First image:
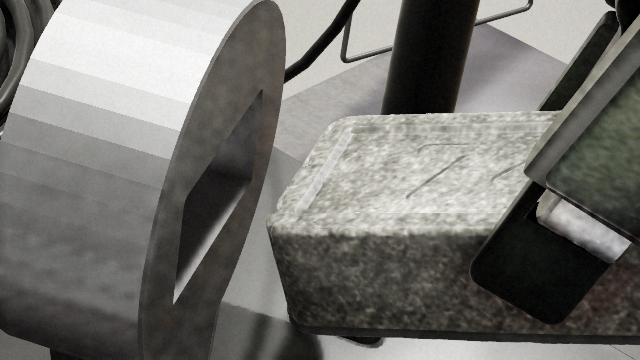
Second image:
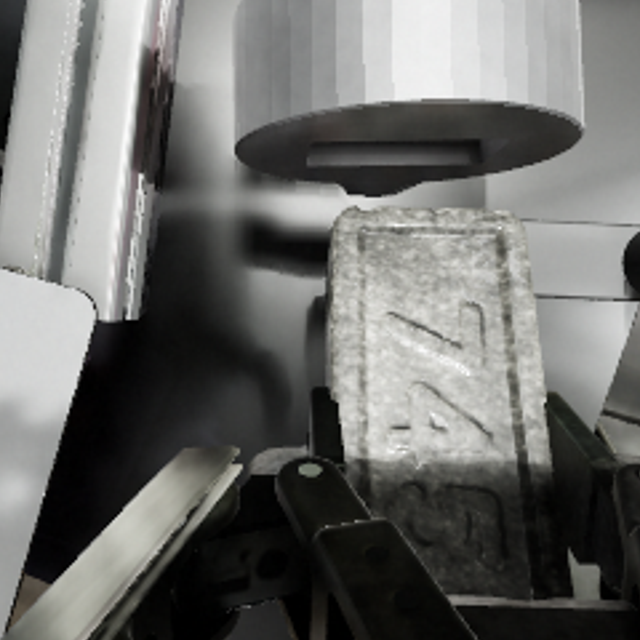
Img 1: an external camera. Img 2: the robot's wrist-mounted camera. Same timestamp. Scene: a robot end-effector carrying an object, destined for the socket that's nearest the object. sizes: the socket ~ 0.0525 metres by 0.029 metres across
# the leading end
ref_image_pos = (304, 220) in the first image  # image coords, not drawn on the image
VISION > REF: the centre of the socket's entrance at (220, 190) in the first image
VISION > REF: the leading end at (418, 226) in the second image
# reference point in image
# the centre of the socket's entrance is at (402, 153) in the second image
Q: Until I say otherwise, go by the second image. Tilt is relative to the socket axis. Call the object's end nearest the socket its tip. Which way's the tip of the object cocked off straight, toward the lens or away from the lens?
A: Away
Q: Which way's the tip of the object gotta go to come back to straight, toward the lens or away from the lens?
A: Toward
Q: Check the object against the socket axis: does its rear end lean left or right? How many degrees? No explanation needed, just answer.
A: Right, 2°
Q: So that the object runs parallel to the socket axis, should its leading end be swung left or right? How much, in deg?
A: Right, 2°
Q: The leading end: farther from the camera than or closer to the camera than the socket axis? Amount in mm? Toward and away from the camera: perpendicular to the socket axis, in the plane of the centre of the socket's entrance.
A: Farther, 5.9 mm
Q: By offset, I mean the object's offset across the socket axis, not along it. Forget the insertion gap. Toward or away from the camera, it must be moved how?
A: Toward the camera
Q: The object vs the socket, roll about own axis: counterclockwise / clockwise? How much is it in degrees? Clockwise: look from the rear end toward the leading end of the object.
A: Counterclockwise, 1°
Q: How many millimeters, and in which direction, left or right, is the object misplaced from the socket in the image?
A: 3.9 mm, right
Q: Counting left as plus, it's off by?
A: -3.9 mm
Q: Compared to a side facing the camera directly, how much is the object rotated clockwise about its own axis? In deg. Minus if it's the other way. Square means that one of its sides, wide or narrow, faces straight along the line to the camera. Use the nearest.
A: 10
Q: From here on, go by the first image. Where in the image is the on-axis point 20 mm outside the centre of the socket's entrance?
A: (302, 215)
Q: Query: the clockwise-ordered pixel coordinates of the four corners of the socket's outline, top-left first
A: (264, 84), (251, 181), (172, 305), (183, 201)
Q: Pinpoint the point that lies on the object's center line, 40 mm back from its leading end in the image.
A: (469, 220)
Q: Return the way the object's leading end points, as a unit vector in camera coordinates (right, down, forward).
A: [-0.92, 0.02, 0.39]
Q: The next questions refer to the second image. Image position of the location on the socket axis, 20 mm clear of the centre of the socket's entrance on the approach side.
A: (403, 225)
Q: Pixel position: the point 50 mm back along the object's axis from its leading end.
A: (429, 403)
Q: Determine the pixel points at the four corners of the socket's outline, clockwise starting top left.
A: (307, 142), (514, 138), (482, 163), (305, 166)
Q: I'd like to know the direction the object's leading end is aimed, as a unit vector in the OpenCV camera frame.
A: [0.02, -0.91, 0.42]
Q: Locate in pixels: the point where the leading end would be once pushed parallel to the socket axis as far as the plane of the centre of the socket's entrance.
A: (416, 157)
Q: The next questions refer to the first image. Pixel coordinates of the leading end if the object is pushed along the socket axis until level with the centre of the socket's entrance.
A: (225, 197)
